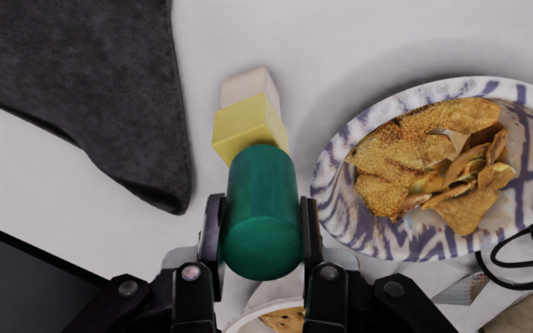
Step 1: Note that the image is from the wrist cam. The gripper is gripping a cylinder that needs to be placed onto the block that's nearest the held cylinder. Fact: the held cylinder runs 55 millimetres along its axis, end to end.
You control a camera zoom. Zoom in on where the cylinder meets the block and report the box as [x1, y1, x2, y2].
[110, 40, 380, 310]
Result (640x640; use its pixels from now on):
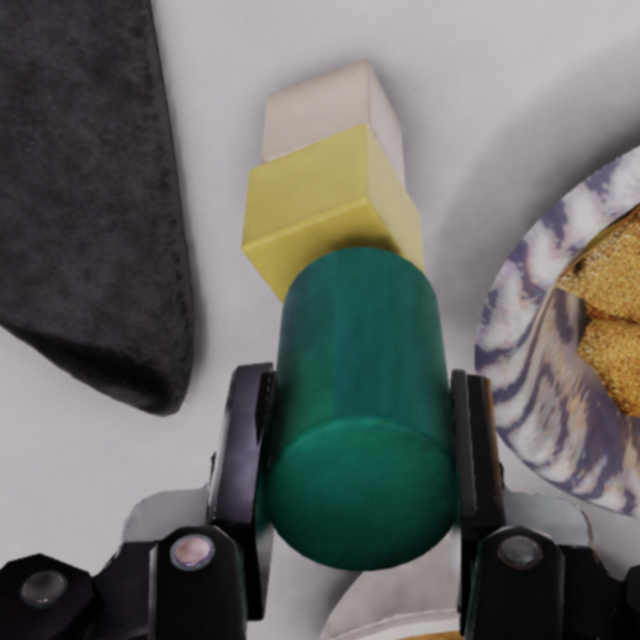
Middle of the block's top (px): (335, 273)
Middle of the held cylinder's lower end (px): (360, 314)
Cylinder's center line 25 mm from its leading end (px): (359, 385)
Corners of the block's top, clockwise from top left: (238, 247), (368, 198), (428, 298), (305, 339)
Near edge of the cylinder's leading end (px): (363, 244)
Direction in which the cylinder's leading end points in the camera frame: [0.00, -0.49, 0.87]
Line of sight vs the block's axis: 42°
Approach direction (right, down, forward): [0.01, -0.68, 0.73]
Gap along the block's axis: 17 mm
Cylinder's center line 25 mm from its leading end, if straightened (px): (358, 411)
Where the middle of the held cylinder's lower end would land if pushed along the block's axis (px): (362, 257)
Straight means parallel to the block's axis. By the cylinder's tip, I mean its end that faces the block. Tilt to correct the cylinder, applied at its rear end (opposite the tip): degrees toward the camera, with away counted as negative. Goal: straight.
-14°
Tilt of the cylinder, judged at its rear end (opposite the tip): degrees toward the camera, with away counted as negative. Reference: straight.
14°
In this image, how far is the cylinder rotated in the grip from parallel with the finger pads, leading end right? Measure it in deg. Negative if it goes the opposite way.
-1
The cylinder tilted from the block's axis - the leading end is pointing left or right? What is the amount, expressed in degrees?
0°
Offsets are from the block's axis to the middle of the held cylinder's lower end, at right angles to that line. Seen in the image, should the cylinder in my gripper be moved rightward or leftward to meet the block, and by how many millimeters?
Leftward, 5 mm
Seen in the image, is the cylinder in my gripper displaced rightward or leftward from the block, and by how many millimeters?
Rightward, 5 mm
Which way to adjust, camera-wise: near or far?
Far.
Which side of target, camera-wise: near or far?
Near.
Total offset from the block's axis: 7 mm
